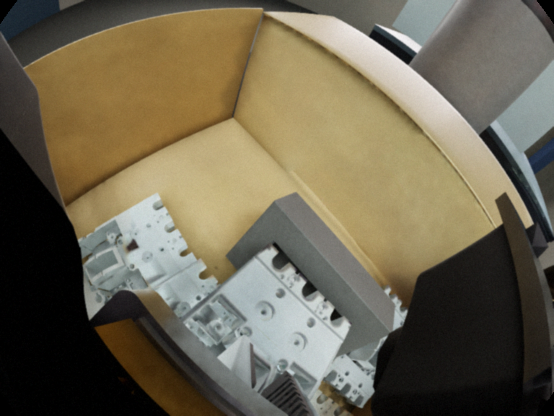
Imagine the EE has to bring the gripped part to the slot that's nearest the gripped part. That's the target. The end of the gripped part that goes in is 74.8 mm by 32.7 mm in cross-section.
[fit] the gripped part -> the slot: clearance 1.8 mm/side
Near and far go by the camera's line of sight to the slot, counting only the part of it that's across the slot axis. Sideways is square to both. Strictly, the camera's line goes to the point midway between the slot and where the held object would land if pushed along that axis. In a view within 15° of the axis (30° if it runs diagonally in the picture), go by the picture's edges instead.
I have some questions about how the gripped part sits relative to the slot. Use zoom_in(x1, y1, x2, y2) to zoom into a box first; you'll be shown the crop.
zoom_in(170, 156, 430, 416)
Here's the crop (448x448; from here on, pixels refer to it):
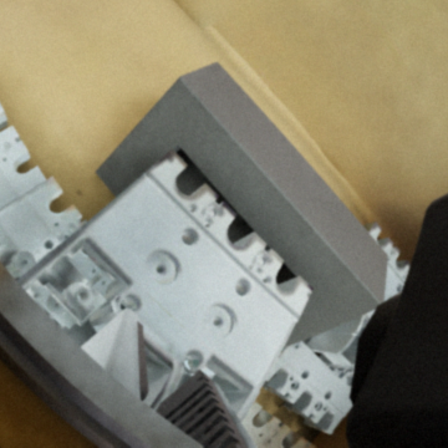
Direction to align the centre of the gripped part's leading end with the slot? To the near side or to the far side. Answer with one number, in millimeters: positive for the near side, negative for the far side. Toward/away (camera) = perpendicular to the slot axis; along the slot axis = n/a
-14
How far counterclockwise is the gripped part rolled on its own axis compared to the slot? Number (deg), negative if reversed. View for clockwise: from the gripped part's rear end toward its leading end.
+1.3
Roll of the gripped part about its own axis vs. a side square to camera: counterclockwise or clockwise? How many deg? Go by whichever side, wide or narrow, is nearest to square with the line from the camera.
clockwise, 14.0°
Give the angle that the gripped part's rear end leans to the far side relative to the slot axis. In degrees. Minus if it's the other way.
+12.1
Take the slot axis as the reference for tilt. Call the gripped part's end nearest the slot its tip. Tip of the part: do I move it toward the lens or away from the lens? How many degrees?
Away from the lens, 12.1°
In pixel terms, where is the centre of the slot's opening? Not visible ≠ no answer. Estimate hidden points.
[212, 235]
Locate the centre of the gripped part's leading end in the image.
[220, 238]
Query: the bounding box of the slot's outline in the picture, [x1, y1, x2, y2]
[132, 144, 300, 309]
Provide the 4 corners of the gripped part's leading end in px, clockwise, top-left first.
[172, 148], [313, 288], [259, 307], [136, 187]
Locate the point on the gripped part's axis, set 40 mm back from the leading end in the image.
[160, 313]
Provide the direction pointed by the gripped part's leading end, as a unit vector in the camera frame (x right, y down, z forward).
[0.54, -0.38, 0.75]
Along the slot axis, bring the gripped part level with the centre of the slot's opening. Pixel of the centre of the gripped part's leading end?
[234, 220]
